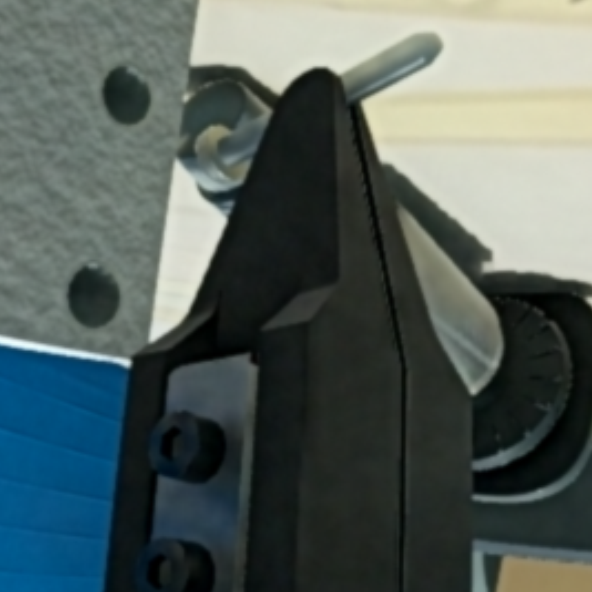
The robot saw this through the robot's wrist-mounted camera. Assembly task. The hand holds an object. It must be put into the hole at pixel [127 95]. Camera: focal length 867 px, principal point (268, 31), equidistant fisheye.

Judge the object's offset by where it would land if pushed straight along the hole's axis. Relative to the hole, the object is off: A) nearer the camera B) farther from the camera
A

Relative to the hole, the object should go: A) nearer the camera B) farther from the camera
B

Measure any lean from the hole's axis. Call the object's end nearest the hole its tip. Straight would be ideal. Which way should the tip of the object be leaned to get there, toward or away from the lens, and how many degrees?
Away from the lens, 12.3°

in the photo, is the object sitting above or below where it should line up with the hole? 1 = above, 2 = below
2

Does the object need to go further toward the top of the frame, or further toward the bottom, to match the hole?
Further toward the top

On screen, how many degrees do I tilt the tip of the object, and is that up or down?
14.6°, up
